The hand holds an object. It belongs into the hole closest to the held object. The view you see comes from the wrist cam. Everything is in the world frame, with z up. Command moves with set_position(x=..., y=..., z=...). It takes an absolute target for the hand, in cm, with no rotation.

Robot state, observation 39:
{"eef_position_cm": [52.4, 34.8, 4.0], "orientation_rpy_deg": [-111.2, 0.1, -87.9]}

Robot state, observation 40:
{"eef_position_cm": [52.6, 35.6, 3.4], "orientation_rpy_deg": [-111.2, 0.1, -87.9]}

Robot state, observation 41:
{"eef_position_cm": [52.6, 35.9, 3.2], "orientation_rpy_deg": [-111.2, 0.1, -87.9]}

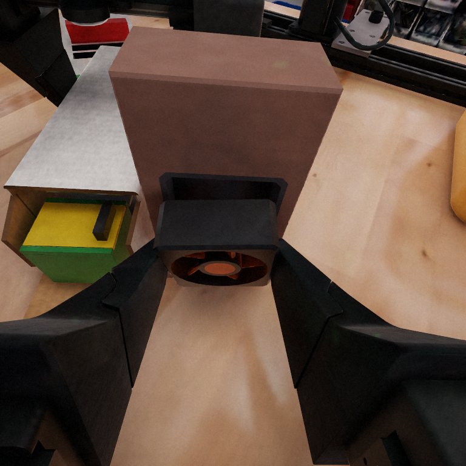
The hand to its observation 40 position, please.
set_position(x=52.6, y=35.6, z=3.4)
